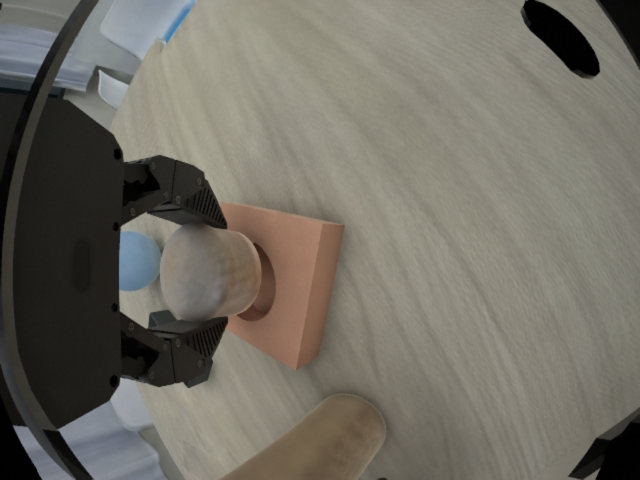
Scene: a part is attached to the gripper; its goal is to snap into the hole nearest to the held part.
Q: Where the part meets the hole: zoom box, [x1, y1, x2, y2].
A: [160, 170, 330, 340]
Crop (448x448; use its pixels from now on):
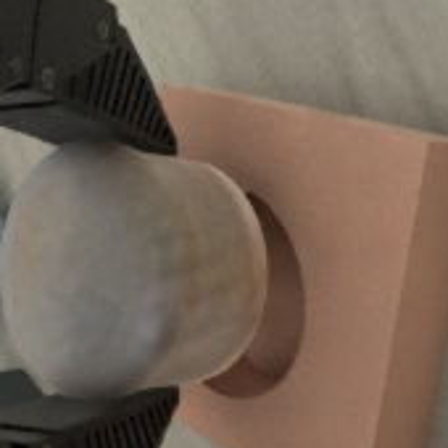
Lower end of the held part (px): (180, 271)
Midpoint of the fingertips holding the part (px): (141, 271)
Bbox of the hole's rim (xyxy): [157, 182, 305, 399]
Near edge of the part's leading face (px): (269, 259)
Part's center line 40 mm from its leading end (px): (75, 269)
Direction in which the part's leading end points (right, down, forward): [0.40, 0.10, 0.91]
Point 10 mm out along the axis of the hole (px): (198, 296)
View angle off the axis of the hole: 48°
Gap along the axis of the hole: 16.4 mm
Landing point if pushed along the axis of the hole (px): (221, 266)

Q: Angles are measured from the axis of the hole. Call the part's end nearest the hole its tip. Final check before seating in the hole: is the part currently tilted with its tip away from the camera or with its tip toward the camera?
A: It is tilted with its tip 9° away from the camera.

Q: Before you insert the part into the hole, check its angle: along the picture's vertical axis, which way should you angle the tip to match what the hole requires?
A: Up
